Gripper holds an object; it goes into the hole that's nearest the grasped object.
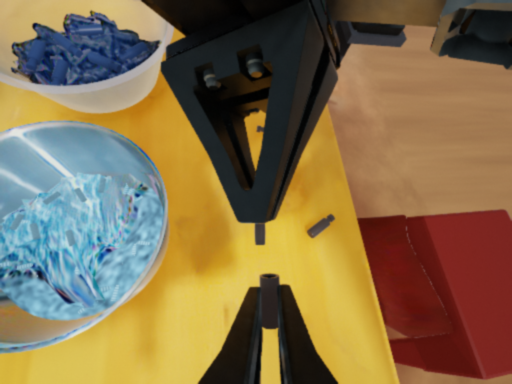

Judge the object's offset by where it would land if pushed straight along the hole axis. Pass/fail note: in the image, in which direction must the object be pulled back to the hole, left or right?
Right
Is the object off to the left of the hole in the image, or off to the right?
It's off to the left.
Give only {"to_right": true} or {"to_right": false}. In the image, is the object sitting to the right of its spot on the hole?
{"to_right": false}
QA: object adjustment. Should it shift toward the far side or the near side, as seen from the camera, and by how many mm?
Near side, 7.2 mm
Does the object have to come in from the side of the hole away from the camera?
Yes
